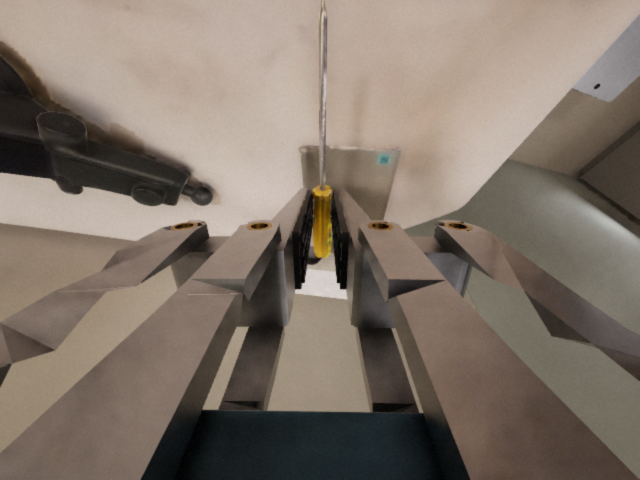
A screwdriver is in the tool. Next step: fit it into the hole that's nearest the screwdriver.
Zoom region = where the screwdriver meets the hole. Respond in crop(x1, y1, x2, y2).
crop(290, 190, 390, 290)
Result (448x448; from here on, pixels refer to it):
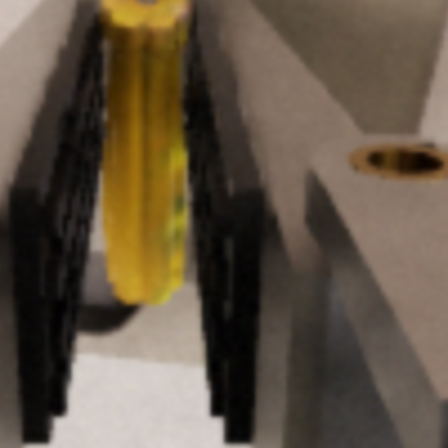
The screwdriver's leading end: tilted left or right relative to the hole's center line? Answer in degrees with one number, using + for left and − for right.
0
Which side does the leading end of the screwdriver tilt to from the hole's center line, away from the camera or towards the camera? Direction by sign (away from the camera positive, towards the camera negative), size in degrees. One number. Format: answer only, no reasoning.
1
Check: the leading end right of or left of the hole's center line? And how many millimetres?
right, 9 mm
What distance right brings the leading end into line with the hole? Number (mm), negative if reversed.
-9
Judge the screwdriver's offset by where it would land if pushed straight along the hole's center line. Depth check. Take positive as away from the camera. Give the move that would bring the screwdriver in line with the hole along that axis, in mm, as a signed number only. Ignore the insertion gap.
+2
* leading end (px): (145, 283)
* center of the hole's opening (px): (91, 290)
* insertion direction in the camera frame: [0.01, 0.68, 0.74]
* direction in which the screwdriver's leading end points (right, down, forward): [0.01, 0.66, 0.75]
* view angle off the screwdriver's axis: 38 degrees
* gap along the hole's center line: 4 mm
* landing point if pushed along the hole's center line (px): (145, 297)
